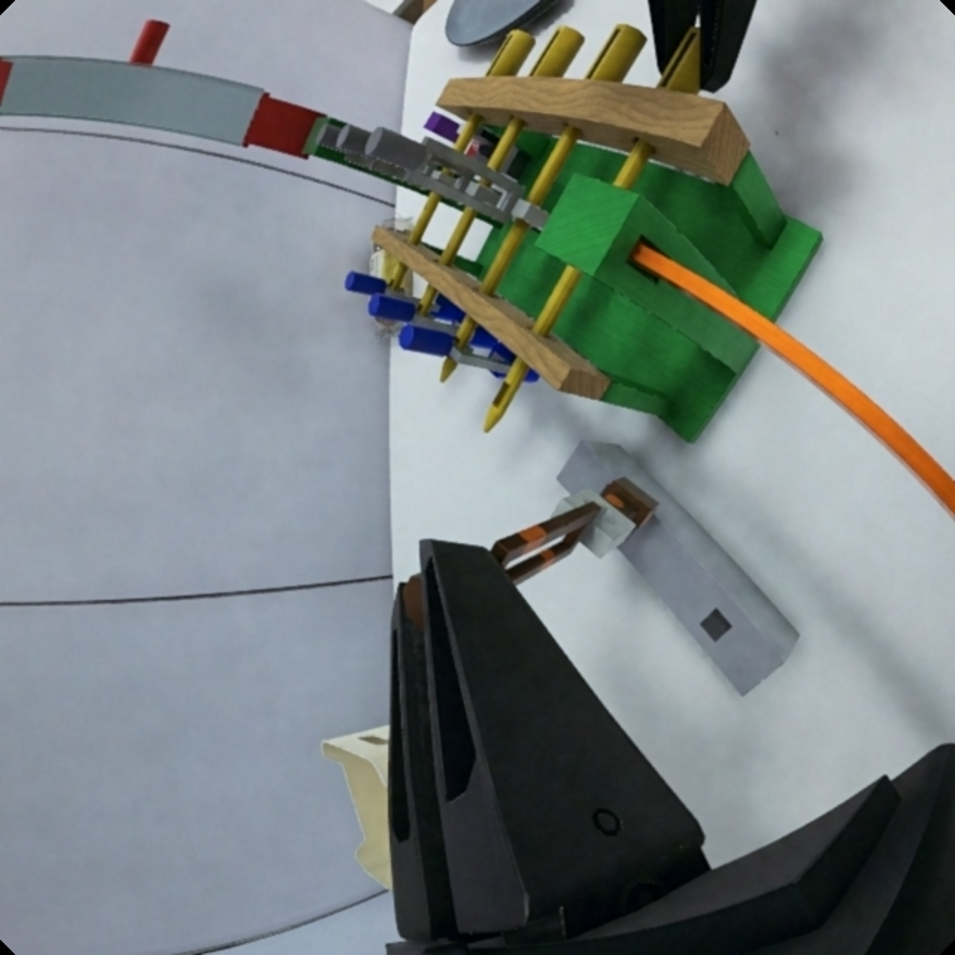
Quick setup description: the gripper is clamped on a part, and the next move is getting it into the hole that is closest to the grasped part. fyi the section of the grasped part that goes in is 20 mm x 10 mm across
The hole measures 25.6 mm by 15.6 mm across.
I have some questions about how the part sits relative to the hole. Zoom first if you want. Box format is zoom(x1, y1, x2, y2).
zoom(560, 360, 810, 610)
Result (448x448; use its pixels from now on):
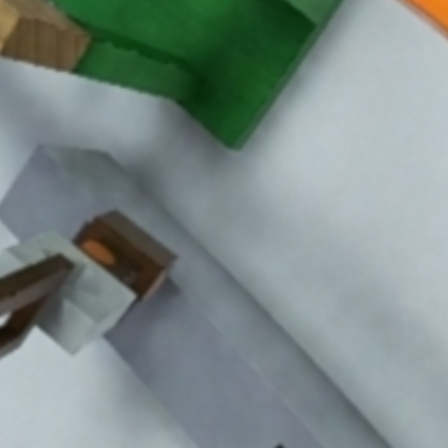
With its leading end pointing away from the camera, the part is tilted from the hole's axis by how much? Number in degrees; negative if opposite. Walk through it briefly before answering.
Leading end at [136, 248]
50 mm back along its center line: [58, 290]
If it were straight, that would be at [14, 256]
The difference has a component of 37.1 px toward the camera
At about 4.2 px/mm, that's 37.1 / 4.2 = 8.8 mm
Its rear end leans asin(8.8 / 50) = 10° that way, so its leading end points away from the camera
So: 10
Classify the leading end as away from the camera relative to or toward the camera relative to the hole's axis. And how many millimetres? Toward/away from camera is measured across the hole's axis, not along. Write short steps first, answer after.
Leading end at [136, 248], hole at [101, 273]
Gap along the axis ≈ 10.0 mm
Pushed straight in, it lands at [155, 247]
Its miss has a component of 55.8 px toward the camera
Scale that way ≈ 3.32 px/mm
Offset = 55.8 / 3.32 = 16.8 mm
So: Toward, 16.8 mm
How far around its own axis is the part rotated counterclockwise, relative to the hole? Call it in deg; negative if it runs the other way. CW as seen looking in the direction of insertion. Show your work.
Across its leading end, its midline runs from [105, 224] to [168, 273]
Matched to the hole, that would run from [106, 222] to [167, 275]
So it's rolled about 4° counterclockwise
So: 4
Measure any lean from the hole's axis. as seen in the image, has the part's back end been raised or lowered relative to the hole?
it's been lowered.
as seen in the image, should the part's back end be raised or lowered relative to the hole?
it should be raised.
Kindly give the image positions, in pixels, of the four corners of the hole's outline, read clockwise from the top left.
[87, 219], [149, 285], [114, 328], [55, 262]
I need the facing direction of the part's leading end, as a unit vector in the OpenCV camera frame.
[0.60, -0.12, 0.79]
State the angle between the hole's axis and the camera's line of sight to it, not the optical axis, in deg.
31°
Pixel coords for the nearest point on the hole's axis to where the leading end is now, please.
[81, 275]
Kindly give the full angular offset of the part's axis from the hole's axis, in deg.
13°
